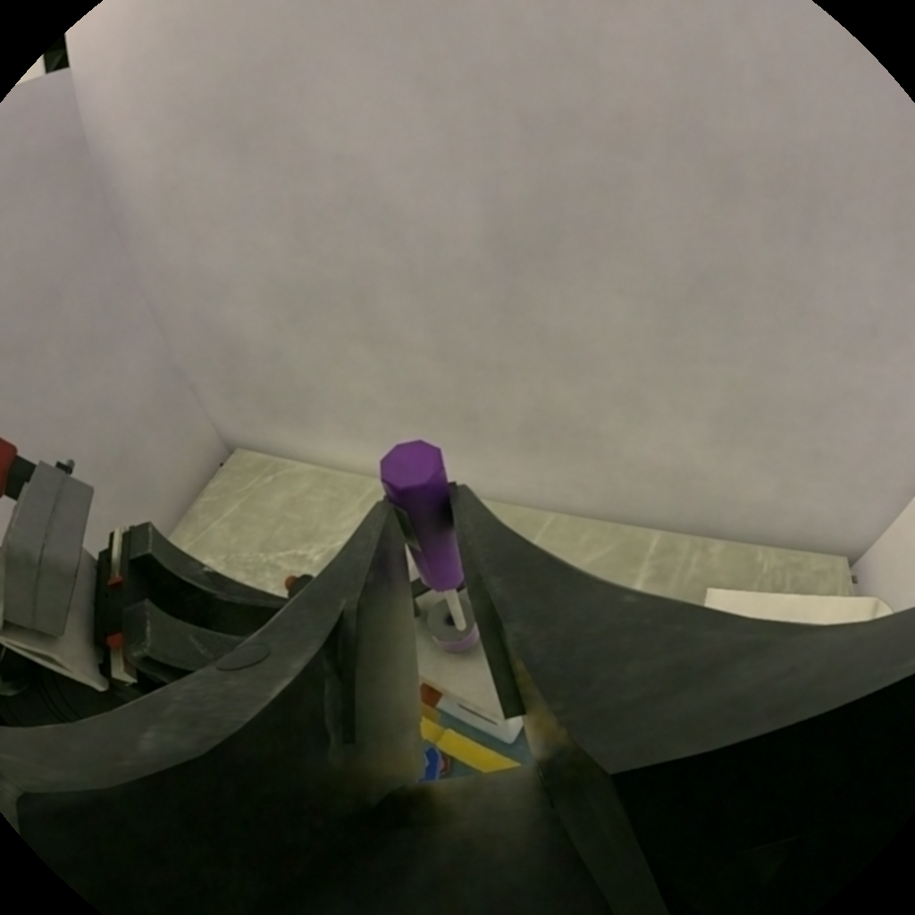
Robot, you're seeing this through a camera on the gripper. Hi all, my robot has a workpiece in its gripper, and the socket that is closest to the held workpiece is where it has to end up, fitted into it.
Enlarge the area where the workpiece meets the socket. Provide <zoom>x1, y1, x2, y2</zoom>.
<zoom>420, 600, 520, 700</zoom>
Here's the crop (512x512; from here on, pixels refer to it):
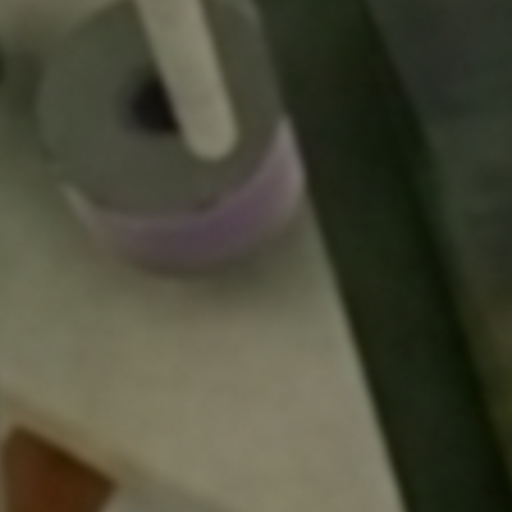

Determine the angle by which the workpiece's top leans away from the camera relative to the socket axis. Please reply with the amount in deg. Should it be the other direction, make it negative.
-3
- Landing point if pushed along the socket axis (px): (224, 172)
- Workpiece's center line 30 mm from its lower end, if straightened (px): (175, 35)
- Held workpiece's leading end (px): (214, 146)
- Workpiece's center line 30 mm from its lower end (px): (182, 47)

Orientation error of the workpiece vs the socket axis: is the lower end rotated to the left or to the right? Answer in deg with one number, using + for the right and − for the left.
0
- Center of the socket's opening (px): (159, 101)

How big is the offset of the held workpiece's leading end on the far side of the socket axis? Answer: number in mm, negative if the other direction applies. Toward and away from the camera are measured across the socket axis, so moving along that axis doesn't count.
-11
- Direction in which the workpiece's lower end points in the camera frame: [0.11, 0.67, 0.73]
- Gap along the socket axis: 8 mm
